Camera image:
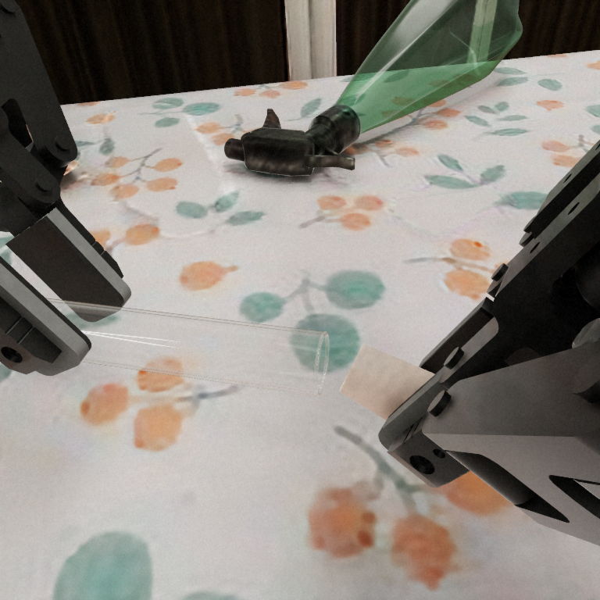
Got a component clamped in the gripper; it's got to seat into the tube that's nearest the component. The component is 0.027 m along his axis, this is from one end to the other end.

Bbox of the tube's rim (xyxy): [317, 335, 328, 393]

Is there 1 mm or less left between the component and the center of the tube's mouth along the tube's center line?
No

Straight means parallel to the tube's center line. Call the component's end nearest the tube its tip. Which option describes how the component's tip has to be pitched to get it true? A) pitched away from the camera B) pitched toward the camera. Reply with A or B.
A

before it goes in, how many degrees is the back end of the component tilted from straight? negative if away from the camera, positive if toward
-5°
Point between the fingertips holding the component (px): (439, 412)
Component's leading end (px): (351, 367)
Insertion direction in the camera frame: [-0.97, -0.11, 0.21]

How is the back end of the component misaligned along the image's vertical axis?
Tilted down

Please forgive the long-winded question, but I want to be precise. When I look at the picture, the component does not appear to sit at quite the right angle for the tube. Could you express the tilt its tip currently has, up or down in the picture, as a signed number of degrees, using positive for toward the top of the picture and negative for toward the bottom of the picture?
+20°
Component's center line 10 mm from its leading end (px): (381, 383)
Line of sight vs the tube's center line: 82 deg
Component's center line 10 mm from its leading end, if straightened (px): (385, 371)
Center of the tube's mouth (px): (323, 364)
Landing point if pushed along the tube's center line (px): (323, 363)
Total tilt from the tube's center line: 21 deg
